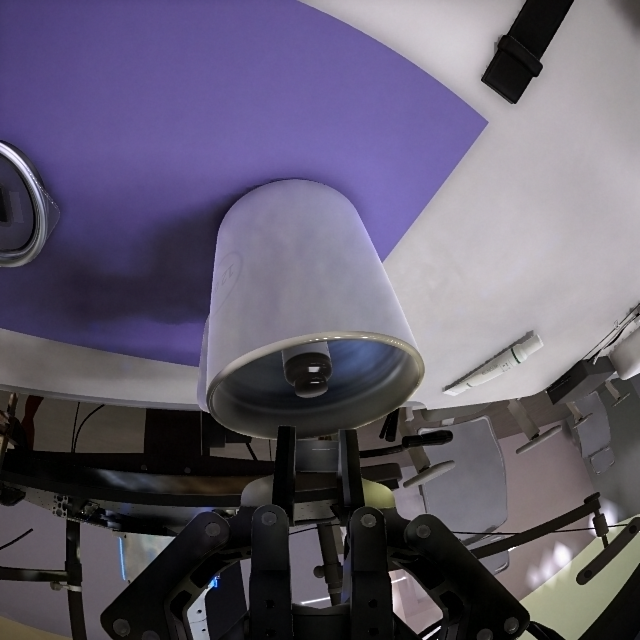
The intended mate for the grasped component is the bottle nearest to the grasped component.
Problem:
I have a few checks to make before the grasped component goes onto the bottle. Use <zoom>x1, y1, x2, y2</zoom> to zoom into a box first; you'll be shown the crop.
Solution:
<zoom>240, 340, 380, 480</zoom>
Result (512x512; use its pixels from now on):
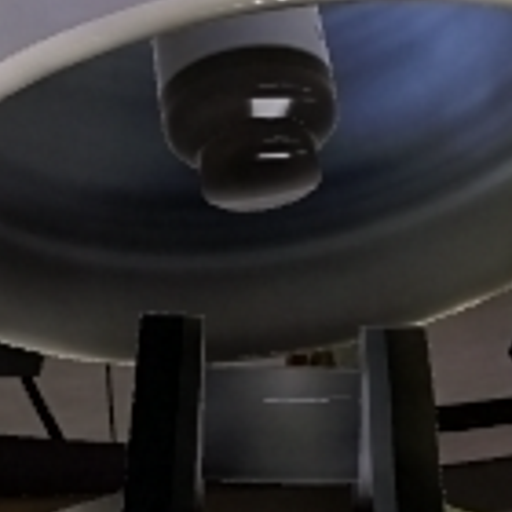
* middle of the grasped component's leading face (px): (283, 372)
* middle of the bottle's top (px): (262, 183)
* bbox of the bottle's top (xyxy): [201, 153, 321, 210]
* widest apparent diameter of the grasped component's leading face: 176 px
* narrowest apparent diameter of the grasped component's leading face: 12 px
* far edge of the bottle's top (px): (266, 209)
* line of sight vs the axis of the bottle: 63°
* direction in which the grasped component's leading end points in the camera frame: [0.02, -0.90, 0.43]
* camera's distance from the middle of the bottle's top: 15.7 cm
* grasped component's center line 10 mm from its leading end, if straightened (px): (296, 449)
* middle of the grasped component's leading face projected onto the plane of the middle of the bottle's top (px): (250, 183)
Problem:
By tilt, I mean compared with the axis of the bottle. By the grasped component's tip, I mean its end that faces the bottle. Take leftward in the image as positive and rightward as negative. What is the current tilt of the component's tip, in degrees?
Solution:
-11°
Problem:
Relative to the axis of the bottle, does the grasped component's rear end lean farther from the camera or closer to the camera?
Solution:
farther
